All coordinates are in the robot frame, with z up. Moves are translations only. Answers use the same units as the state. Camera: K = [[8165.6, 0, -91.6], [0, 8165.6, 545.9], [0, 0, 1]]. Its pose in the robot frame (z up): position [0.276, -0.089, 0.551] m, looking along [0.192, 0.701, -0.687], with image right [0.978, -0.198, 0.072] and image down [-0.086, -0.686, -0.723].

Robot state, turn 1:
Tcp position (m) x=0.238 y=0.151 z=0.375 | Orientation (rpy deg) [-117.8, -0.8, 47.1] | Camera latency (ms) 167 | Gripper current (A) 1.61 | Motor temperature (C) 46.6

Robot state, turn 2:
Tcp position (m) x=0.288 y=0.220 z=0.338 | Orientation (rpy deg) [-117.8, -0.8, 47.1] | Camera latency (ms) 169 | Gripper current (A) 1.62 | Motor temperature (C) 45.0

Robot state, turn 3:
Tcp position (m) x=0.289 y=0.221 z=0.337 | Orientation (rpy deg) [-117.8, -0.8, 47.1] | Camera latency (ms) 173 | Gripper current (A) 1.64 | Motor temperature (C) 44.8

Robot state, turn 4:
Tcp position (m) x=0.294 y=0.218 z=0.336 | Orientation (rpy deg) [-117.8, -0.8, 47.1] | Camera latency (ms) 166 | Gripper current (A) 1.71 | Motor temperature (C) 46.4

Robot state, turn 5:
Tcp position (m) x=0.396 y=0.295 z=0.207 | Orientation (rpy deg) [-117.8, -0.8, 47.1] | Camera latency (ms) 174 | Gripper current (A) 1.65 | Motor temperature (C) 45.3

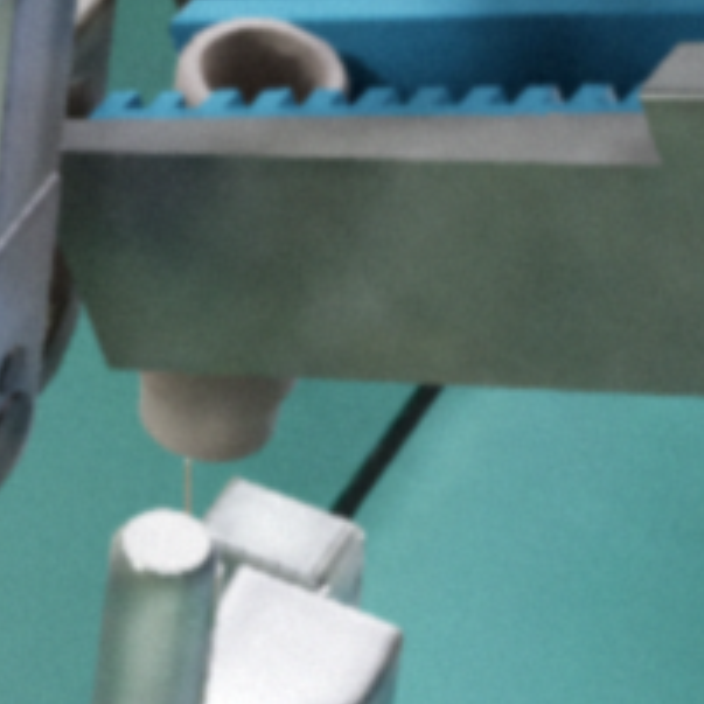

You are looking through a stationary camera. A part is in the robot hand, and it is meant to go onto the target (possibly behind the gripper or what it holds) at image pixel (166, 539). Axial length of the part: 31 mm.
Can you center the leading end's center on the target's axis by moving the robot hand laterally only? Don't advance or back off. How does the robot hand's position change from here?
x=-0.001 y=0.001 z=0.000
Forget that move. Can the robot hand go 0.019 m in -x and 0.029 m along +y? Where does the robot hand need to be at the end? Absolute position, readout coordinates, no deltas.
x=0.377 y=0.324 z=0.207
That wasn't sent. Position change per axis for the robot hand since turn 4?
x=0.102 y=0.077 z=-0.129
